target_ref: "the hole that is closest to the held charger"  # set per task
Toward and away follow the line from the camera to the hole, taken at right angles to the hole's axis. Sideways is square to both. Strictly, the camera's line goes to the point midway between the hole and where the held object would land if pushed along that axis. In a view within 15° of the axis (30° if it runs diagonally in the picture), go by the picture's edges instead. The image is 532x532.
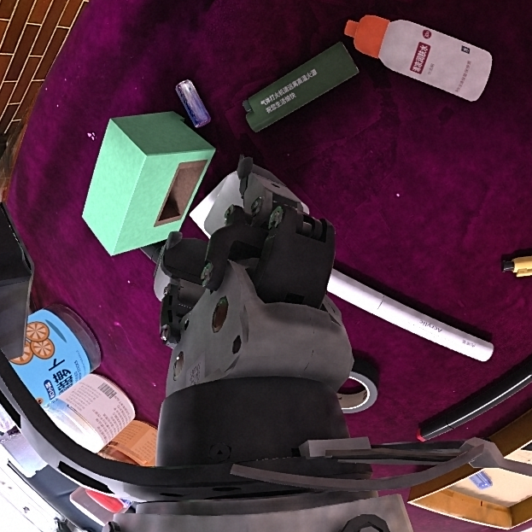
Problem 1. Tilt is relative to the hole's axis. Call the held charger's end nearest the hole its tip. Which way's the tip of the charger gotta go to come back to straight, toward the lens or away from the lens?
Away
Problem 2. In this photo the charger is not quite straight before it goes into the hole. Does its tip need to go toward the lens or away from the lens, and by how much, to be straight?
Away from the lens, 4.3°
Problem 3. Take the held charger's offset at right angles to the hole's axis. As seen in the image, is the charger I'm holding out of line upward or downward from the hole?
upward
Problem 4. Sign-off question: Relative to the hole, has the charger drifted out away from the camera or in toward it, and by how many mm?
In toward the camera, 16.4 mm
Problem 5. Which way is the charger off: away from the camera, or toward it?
toward
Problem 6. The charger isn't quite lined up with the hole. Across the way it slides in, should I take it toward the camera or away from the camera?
away
